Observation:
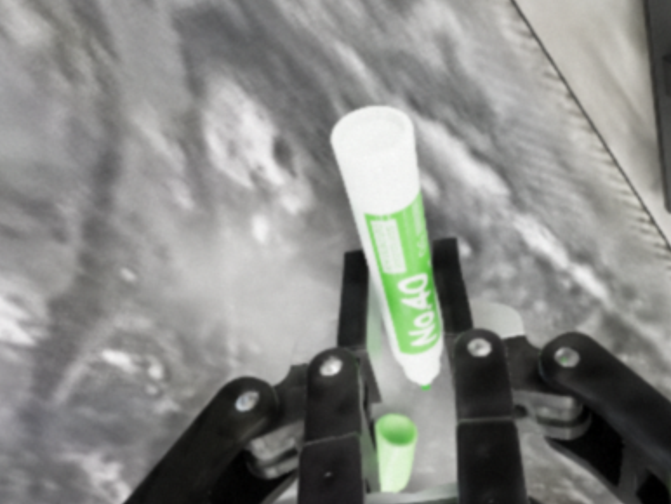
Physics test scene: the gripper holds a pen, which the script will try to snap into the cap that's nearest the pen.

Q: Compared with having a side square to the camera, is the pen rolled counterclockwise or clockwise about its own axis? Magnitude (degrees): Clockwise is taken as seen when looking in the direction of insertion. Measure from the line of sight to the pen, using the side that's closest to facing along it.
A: clockwise, 8°
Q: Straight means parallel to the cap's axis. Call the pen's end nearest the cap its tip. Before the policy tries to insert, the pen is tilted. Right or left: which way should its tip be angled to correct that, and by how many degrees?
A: Left, 14 degrees
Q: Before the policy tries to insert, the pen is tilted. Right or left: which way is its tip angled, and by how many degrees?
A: Right, 14 degrees
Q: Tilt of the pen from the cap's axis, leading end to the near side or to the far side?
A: far side
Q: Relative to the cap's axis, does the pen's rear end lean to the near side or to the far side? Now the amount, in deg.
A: near side, 23°
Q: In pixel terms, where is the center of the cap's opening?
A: (397, 429)
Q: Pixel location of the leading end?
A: (426, 386)
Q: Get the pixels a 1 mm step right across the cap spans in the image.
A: 2.8
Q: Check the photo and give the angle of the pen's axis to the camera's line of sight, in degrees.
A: 28°
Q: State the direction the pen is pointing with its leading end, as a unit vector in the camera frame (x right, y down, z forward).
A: [0.10, 0.70, 0.70]
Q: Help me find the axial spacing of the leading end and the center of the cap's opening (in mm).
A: 23.2 mm
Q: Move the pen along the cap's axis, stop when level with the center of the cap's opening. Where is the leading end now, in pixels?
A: (411, 433)
